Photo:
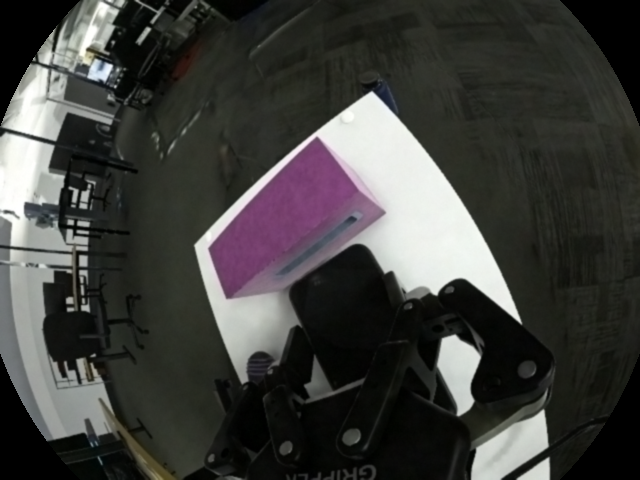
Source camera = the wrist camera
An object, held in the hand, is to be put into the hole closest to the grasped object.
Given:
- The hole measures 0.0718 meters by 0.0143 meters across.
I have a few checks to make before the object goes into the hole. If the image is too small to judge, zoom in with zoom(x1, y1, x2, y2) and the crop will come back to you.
zoom(200, 170, 430, 400)
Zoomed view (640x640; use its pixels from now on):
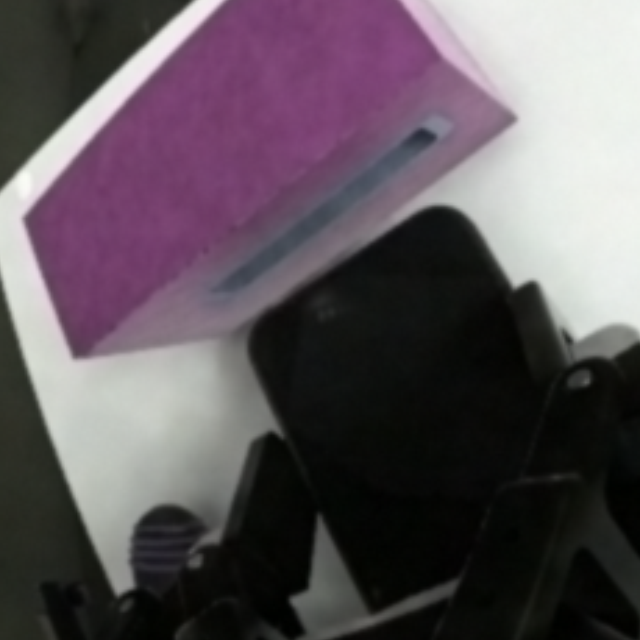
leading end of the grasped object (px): [344, 266]
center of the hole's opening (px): [319, 218]
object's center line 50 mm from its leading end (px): [436, 444]
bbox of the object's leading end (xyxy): [248, 198, 443, 324]
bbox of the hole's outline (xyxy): [207, 126, 441, 293]
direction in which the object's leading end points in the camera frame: [-0.42, -0.79, 0.44]
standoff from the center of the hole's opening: 0.0125 m
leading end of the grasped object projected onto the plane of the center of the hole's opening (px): [320, 225]

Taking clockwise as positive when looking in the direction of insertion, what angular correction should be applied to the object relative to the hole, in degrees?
-7°

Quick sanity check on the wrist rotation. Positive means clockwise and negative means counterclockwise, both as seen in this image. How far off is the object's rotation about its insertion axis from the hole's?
7°

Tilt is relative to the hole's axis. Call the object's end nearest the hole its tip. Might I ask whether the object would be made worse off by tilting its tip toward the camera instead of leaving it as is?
No

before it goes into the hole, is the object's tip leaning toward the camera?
no

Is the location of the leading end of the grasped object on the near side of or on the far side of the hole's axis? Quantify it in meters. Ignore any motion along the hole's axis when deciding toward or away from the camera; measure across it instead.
Can't tell exactly from this view: probably between 0.0020 m to the far side and 0.0120 m to the far side. A closer look or another angle would help.

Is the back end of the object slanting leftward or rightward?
It slants leftward.

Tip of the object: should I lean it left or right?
Left.
